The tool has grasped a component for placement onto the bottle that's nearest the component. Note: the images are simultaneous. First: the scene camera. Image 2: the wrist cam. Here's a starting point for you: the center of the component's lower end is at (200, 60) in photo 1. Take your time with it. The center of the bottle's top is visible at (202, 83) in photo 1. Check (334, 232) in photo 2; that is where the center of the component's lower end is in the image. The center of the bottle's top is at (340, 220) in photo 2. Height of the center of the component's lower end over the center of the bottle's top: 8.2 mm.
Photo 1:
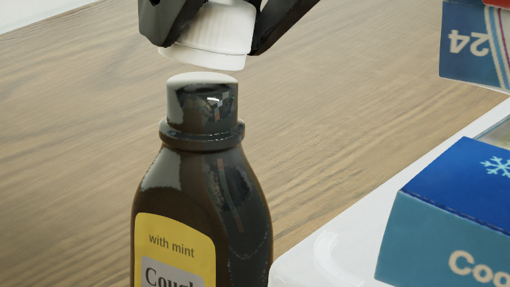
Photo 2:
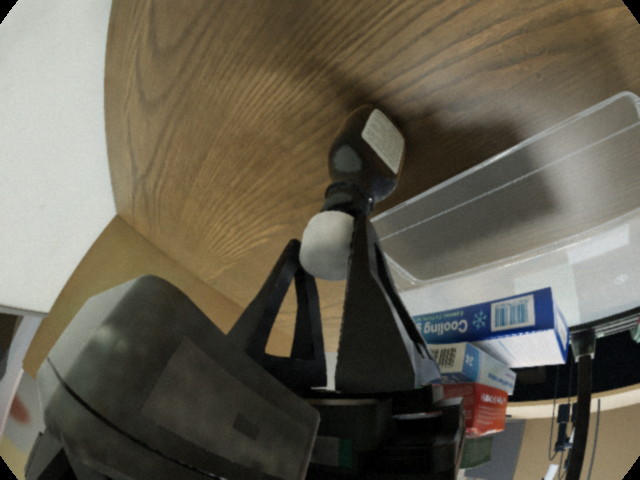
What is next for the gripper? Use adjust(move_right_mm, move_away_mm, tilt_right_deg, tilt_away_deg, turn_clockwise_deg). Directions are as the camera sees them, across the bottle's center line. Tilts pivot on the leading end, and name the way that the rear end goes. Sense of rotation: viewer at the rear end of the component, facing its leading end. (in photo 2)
adjust(0.5, -0.8, -10, 10, 0)
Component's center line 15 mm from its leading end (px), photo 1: (209, 16)
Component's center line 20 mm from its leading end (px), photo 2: (330, 261)
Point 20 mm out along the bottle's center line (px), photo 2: (328, 249)
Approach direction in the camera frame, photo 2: [0.35, -0.75, 0.56]
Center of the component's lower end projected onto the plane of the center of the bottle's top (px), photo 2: (339, 220)
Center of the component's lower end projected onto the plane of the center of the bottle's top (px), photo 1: (200, 83)
